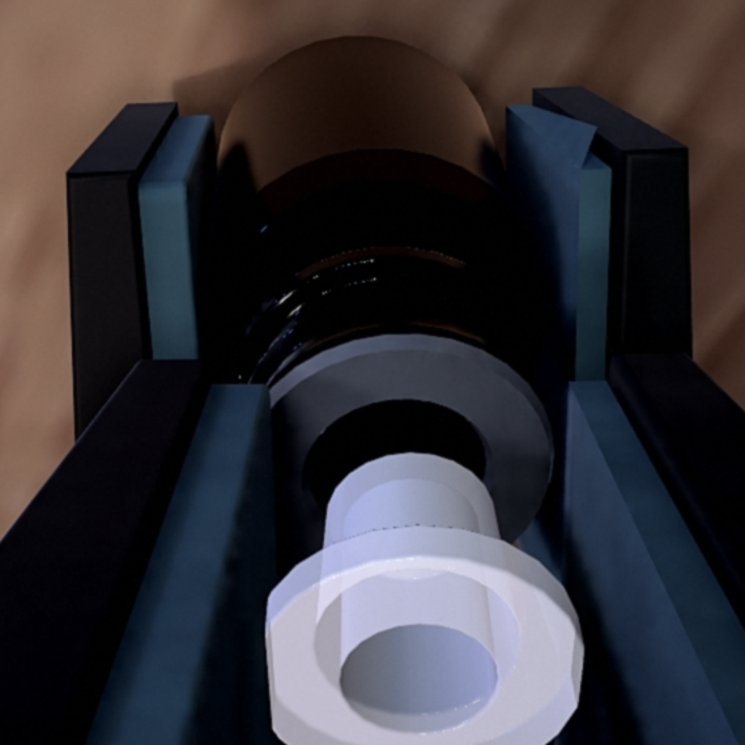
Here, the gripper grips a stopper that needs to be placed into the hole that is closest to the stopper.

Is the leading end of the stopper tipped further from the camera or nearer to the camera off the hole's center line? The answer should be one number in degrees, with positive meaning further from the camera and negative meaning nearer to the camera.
0
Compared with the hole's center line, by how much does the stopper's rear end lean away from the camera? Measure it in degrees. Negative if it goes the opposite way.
0
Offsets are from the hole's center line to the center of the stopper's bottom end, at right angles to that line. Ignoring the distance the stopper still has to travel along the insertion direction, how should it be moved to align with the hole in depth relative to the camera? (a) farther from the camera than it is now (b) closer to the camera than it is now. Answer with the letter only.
b
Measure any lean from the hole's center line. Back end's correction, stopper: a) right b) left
a
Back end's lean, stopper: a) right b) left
b
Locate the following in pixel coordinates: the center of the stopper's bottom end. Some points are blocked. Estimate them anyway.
(410, 517)
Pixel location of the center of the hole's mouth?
(398, 477)
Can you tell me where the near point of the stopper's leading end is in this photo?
(400, 450)
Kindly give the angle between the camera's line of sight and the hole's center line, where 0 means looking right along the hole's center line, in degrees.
39
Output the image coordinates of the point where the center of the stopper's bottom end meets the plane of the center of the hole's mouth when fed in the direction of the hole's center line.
(407, 499)
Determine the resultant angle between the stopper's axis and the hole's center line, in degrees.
3
